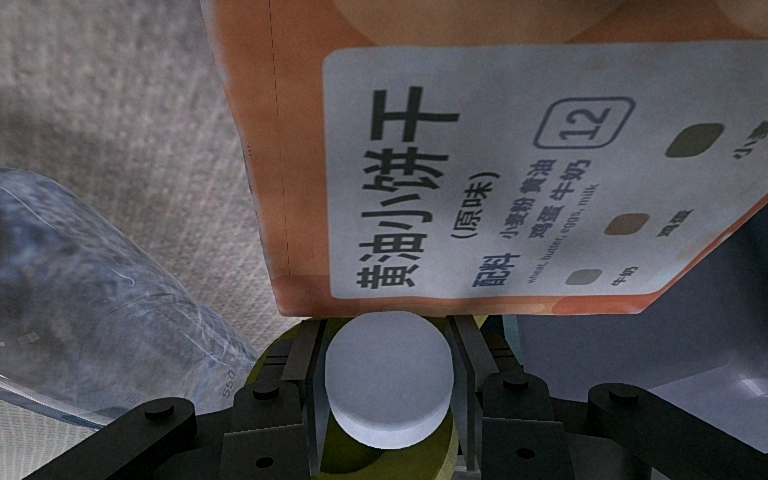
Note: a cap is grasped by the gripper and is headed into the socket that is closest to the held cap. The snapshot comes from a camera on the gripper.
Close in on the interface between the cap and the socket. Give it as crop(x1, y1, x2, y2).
crop(140, 90, 530, 480)
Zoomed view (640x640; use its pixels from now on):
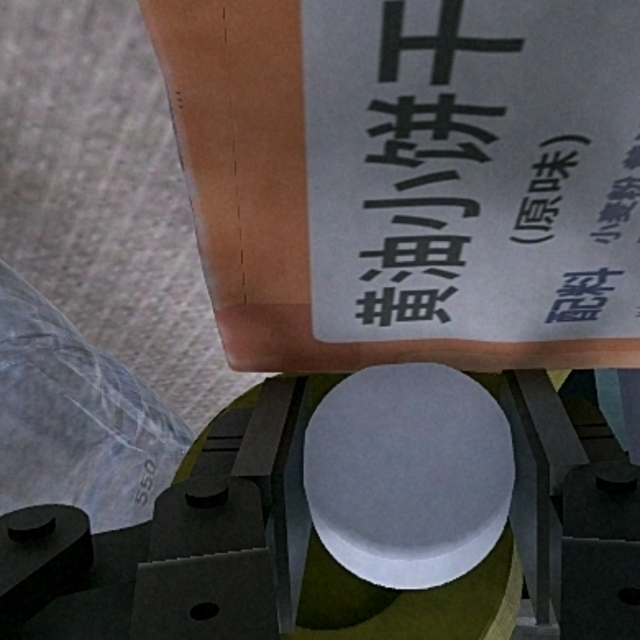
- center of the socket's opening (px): [330, 528]
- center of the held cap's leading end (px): [409, 491]
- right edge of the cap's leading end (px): [510, 492]
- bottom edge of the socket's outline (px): [327, 630]
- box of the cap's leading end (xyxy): [309, 402, 509, 592]
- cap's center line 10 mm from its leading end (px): [408, 464]
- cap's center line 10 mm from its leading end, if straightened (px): [399, 473]
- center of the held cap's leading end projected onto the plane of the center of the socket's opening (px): [420, 512]
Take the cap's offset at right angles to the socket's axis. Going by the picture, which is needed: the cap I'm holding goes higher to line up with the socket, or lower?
lower
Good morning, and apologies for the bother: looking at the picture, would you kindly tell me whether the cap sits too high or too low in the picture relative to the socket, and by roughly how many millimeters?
Too high, by 2.2 mm
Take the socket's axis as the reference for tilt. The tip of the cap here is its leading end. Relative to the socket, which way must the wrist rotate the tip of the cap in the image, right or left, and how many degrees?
Right, 8 degrees
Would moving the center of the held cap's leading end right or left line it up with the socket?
left
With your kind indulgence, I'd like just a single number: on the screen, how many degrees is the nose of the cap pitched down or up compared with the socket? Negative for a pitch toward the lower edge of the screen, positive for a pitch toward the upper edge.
-8°
